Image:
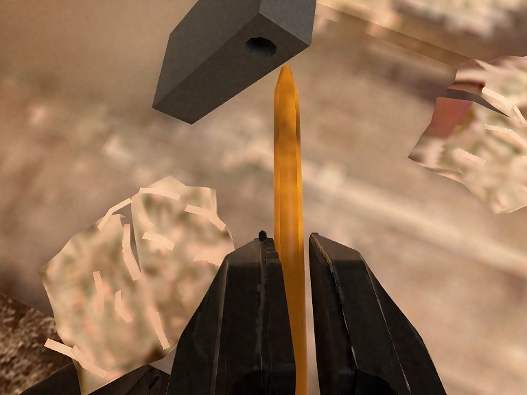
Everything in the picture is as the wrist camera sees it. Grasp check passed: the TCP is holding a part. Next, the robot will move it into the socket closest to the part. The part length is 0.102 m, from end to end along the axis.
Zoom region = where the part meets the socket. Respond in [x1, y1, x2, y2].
[240, 0, 370, 130]
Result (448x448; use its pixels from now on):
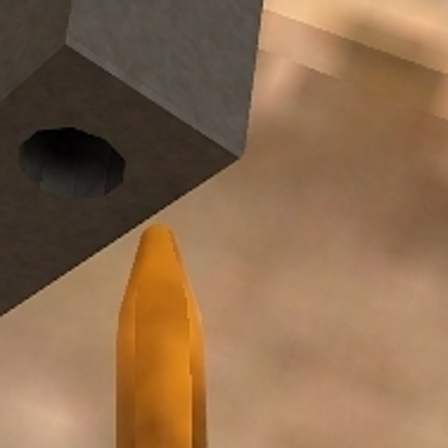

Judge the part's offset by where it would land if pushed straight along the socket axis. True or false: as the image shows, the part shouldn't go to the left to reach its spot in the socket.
False

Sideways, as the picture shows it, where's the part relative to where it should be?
Too far right

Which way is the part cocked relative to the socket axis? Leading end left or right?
Left

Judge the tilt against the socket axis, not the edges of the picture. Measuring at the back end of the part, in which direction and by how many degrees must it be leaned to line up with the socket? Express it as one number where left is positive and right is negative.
+7°

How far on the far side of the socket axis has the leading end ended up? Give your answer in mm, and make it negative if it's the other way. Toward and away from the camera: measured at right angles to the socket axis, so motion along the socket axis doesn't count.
0.4
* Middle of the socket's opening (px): x=71, y=164
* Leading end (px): x=157, y=229
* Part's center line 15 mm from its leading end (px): x=159, y=372
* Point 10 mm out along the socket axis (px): x=56, y=258
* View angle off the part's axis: 52°
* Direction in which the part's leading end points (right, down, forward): [0.01, -0.94, 0.34]
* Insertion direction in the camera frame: [0.14, -0.95, 0.29]
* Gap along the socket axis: 5.1 mm
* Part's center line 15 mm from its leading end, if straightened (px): x=136, y=375
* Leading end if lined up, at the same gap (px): x=63, y=211
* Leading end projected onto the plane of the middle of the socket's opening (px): x=164, y=182
